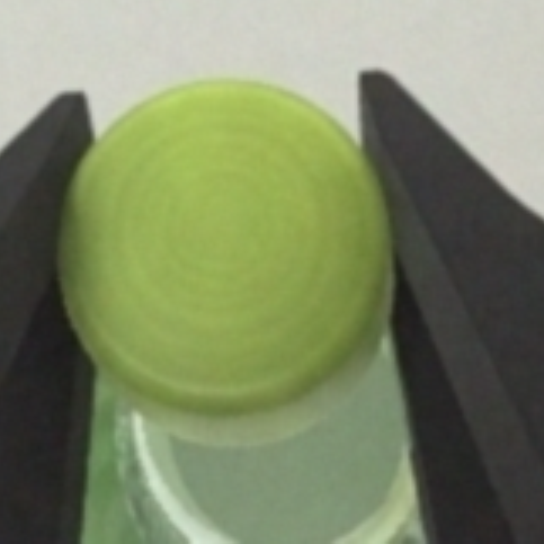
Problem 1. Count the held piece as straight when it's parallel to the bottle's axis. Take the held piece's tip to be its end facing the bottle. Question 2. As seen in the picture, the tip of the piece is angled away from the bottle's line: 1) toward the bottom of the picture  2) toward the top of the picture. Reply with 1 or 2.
1
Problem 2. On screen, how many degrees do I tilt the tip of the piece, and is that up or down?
5°, up
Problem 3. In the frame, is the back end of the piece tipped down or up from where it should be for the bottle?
up
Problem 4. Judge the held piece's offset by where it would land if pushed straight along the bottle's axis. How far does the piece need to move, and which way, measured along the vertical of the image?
10 mm toward the bottom
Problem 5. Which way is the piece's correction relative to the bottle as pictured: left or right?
Right
